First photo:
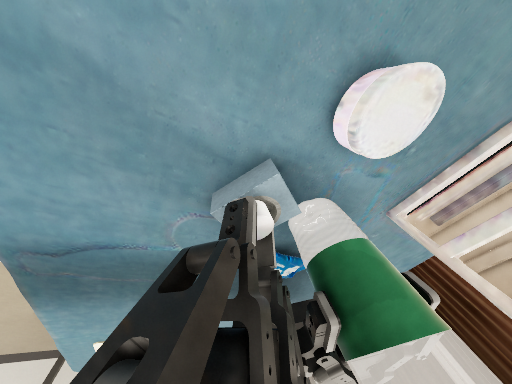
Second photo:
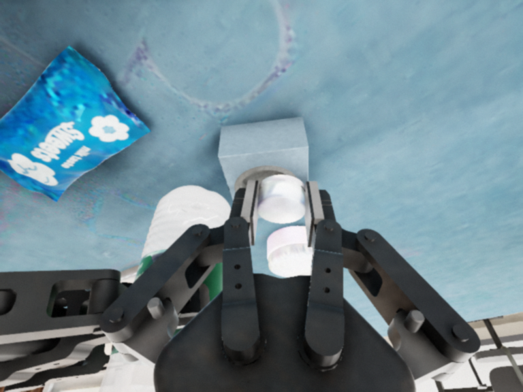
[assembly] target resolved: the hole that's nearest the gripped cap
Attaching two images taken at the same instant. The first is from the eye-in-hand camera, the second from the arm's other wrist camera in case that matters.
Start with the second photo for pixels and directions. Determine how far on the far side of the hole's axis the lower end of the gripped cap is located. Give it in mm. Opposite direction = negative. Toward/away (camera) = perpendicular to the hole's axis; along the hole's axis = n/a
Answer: -3
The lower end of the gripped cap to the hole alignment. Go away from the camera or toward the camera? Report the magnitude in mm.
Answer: 3 mm away
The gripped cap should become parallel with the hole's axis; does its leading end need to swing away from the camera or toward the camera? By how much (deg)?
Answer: 2° away
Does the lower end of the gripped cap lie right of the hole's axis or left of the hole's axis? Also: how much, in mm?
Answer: 10 mm right
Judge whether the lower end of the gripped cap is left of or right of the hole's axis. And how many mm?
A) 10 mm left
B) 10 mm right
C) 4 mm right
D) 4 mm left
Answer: B
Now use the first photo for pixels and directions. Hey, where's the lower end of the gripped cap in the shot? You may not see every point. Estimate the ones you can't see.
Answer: (250,212)
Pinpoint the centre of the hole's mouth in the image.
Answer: (258,214)
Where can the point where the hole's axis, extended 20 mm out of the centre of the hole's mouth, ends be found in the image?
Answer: (262,232)
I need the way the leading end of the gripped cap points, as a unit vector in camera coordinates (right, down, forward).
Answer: [-0.24, -0.62, 0.75]
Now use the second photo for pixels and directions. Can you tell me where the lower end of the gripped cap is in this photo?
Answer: (281,188)
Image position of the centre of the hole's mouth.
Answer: (266,188)
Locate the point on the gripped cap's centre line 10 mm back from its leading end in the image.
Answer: (281,200)
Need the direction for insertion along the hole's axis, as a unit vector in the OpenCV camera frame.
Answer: [-0.02, -0.77, 0.63]
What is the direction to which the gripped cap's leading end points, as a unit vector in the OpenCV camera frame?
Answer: [0.07, -0.80, 0.60]
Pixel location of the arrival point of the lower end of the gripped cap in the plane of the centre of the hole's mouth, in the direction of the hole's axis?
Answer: (281,184)
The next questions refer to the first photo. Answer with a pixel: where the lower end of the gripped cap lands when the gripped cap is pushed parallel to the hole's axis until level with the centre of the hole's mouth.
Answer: (250,209)
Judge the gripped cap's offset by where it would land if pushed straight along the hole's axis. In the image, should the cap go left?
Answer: No
